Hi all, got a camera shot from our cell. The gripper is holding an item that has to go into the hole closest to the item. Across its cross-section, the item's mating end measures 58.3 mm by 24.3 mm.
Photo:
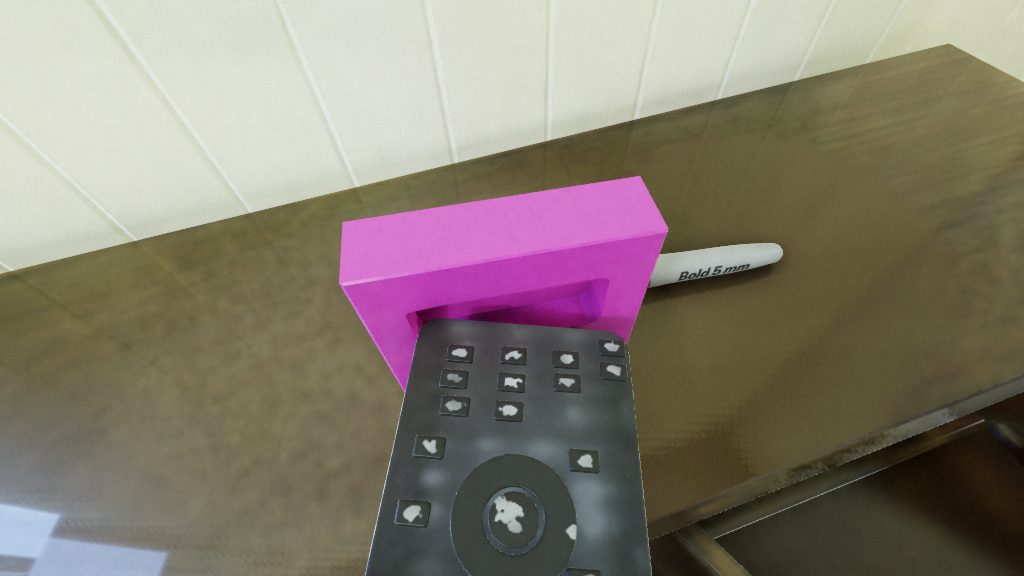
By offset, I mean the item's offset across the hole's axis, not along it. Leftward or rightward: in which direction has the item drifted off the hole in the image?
Rightward
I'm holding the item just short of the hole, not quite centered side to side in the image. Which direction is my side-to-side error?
Rightward.
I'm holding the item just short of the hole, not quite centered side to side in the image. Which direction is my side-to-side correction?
Leftward.
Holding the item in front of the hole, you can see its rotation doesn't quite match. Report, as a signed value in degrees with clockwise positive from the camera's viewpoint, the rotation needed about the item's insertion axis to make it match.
-5 degrees
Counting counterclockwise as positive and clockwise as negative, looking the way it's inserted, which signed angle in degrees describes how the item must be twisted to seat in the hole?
5°
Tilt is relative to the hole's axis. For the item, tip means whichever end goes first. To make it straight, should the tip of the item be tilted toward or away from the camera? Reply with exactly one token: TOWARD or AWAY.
TOWARD
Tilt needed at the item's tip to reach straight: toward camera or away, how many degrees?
Toward, 2°
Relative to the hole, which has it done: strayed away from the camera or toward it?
away
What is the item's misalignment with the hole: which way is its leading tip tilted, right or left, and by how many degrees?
Right, 14 degrees
